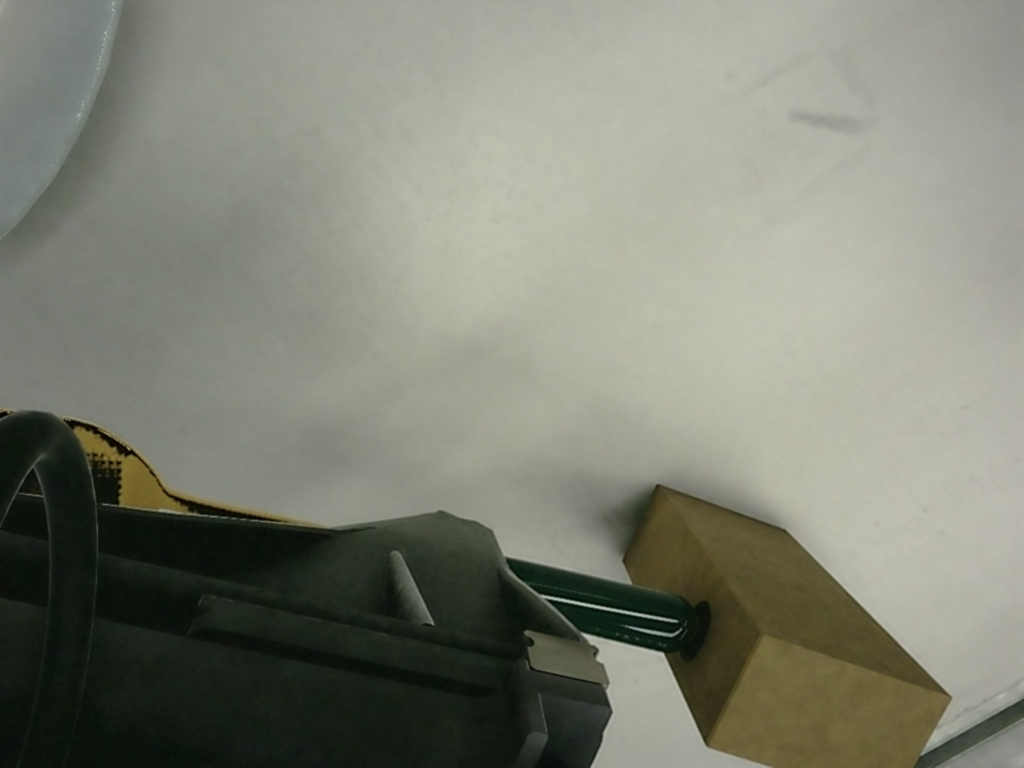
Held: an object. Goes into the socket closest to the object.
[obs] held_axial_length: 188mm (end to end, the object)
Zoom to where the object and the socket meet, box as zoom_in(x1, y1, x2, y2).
zoom_in(550, 450, 810, 710)
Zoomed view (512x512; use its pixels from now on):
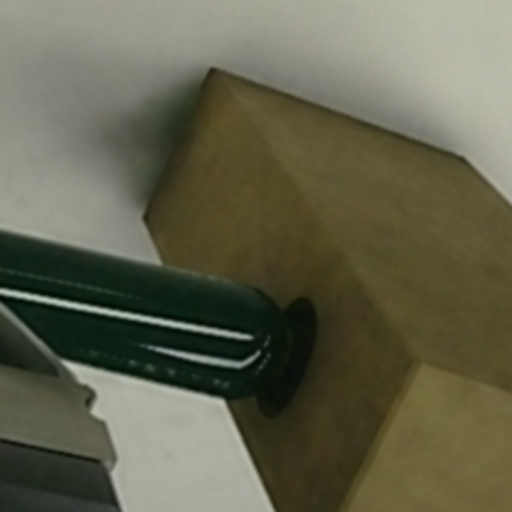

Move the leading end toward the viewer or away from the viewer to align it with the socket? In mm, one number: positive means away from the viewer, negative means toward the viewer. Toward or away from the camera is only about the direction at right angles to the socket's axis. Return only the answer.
0.0

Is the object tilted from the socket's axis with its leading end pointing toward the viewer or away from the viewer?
Away

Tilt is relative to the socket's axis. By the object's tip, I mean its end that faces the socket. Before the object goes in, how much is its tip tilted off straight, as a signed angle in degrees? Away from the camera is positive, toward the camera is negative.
+2.2°
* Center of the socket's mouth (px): (285, 357)
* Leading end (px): (281, 353)
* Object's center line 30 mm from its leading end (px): (55, 298)

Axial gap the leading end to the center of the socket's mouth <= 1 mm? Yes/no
Yes
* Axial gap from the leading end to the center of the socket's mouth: 0.6 mm
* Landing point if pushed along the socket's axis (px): (286, 355)
